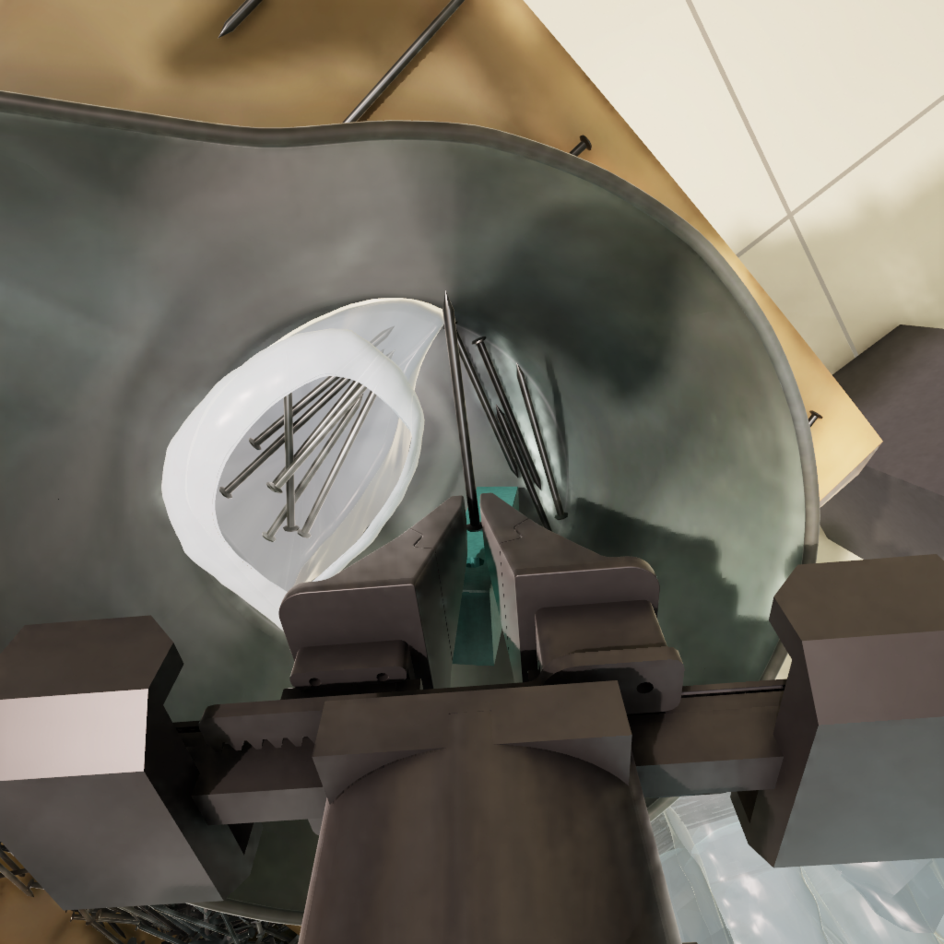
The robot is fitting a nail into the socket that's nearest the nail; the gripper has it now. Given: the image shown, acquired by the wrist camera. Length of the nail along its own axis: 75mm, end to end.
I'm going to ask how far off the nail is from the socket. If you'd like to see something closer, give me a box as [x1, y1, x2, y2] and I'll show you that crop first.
[430, 440, 600, 610]
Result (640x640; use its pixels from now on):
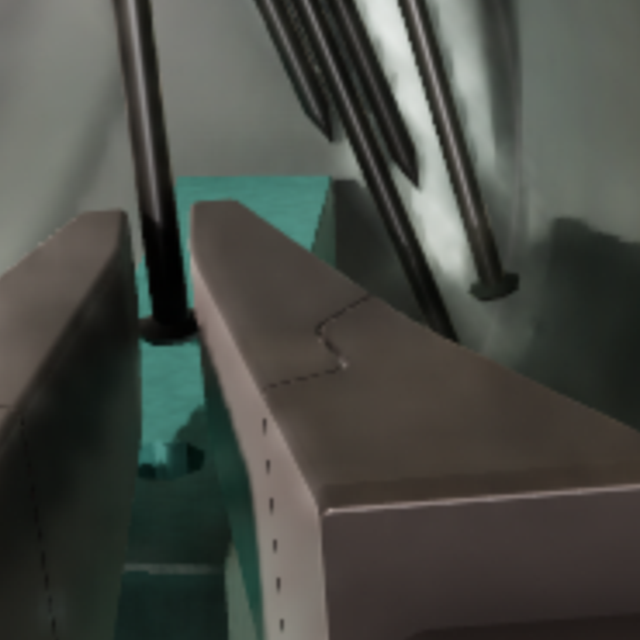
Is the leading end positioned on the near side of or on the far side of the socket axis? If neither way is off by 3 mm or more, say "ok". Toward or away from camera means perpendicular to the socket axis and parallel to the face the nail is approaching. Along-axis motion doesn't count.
ok
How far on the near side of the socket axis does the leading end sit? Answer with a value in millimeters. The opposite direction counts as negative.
1
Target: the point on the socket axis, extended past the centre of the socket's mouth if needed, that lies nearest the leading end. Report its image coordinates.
x=154, y=327
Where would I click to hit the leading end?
x=173, y=333
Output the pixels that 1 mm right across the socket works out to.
11.2
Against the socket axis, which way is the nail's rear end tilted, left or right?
left
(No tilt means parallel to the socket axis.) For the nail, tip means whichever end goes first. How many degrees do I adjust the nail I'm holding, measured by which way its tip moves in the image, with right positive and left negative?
-3°
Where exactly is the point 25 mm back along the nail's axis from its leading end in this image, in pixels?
x=139, y=60
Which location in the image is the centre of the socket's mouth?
x=163, y=460
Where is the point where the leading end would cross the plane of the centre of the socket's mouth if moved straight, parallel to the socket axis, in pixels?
x=182, y=466
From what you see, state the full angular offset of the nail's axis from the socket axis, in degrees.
3°
